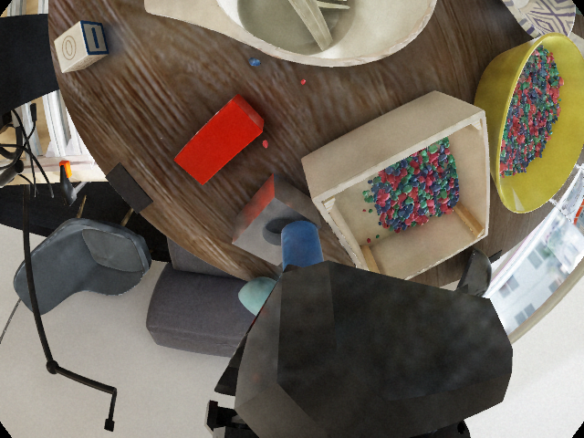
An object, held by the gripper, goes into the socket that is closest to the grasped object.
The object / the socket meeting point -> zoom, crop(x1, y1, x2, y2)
crop(240, 170, 370, 300)
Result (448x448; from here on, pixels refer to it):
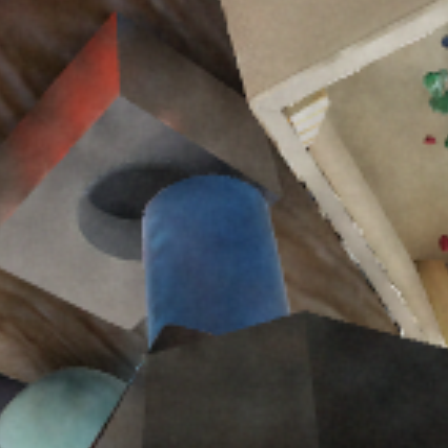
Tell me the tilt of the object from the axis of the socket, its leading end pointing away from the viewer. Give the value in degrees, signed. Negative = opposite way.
-3
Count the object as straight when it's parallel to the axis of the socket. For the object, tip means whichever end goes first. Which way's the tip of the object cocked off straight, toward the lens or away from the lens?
Toward
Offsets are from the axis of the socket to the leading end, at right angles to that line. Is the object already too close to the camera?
No
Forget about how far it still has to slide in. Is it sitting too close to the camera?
No
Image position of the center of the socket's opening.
(143, 213)
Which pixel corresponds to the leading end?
(205, 220)
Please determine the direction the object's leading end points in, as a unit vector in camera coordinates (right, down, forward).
[-0.07, -0.66, 0.75]
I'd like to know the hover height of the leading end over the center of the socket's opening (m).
0.001 m
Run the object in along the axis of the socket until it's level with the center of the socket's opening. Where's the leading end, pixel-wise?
(205, 217)
